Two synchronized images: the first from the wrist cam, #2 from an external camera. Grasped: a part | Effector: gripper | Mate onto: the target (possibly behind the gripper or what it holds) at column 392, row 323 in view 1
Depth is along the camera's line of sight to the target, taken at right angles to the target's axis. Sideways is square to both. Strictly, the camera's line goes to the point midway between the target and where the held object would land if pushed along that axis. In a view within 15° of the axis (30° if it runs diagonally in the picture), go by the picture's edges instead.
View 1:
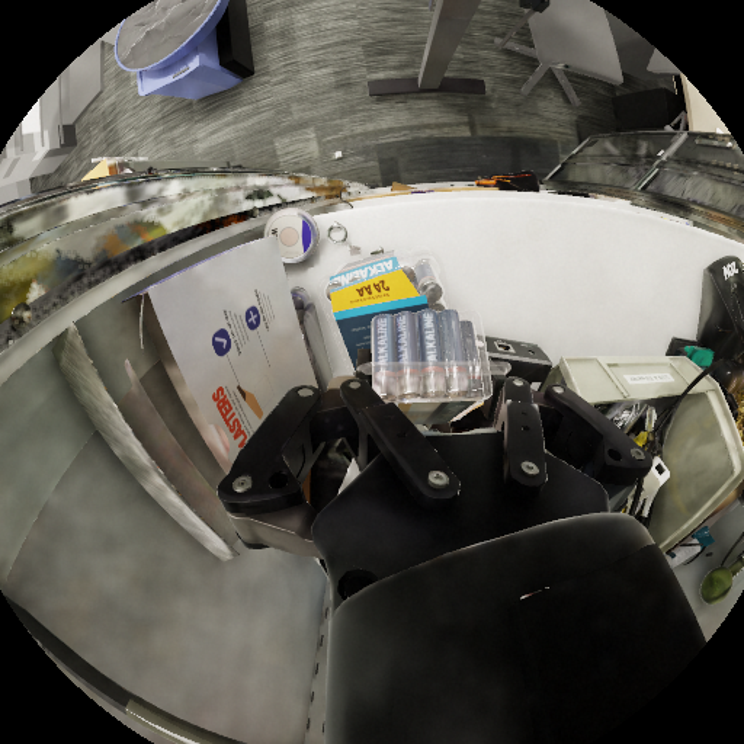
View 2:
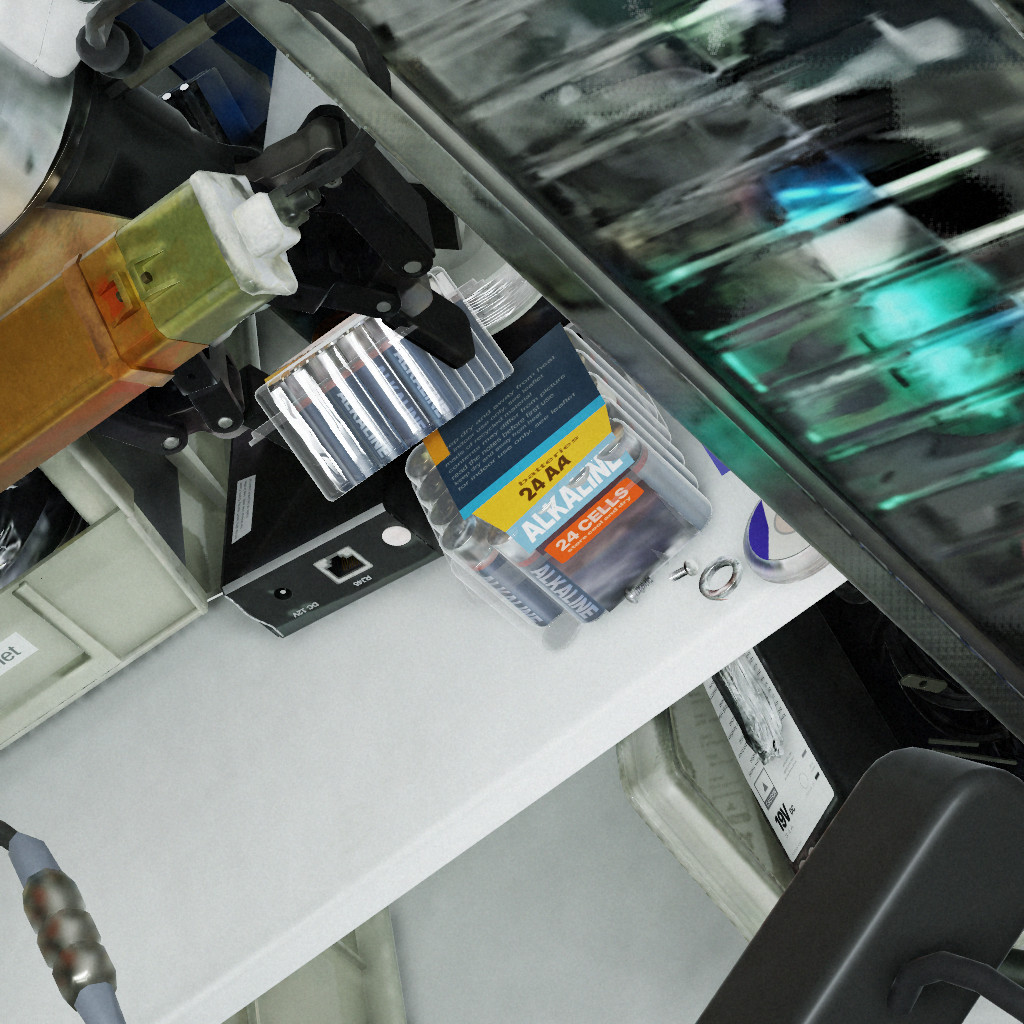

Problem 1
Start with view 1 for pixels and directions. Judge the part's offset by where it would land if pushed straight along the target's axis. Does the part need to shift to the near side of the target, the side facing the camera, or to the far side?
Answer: far
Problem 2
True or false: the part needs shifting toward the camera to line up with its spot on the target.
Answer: False
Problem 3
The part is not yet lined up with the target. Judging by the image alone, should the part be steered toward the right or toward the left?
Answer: Toward the left
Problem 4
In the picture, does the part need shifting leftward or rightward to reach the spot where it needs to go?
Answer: It needs shifting leftward.
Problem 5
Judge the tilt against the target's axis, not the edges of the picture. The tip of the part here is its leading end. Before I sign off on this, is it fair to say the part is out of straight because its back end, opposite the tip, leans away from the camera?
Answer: Yes
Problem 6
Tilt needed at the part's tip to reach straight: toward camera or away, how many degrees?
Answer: Away, 36°
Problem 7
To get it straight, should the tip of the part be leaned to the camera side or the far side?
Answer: Lean it 36° to the far side.
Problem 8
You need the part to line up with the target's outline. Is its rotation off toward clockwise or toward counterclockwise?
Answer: It's off toward clockwise.
